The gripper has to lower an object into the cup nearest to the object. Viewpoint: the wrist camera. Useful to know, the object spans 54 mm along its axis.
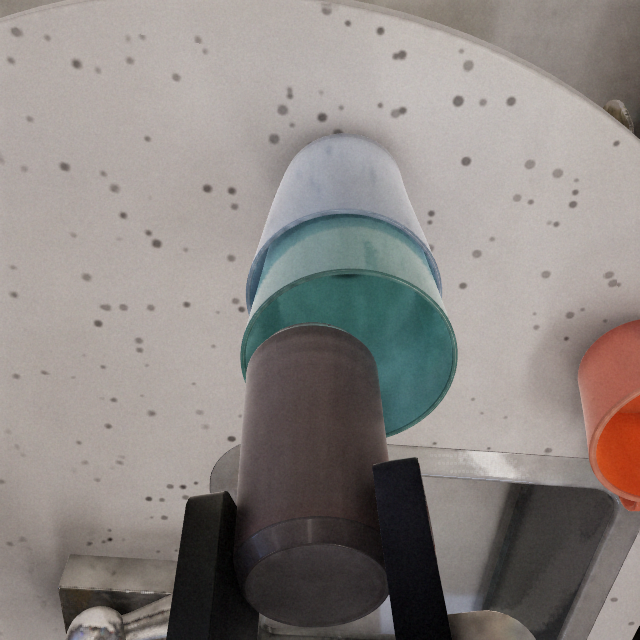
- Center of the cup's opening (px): [348, 362]
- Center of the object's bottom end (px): [311, 365]
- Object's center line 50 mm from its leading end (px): [316, 567]
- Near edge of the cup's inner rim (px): [350, 273]
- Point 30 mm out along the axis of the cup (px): [351, 459]
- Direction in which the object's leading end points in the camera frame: [-0.02, -0.62, 0.79]
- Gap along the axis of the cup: 4 mm
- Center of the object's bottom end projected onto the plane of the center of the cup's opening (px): [312, 355]
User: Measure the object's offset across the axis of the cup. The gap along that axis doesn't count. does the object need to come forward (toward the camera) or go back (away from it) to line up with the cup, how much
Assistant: back, 2 mm
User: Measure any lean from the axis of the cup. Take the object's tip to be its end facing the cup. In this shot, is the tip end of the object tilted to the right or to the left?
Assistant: It's tilted to the left.
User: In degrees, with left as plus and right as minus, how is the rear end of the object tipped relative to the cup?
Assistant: -2°
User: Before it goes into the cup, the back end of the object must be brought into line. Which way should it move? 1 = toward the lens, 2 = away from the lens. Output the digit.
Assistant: 1
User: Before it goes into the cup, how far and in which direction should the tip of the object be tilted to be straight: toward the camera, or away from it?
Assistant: 4° away from the camera
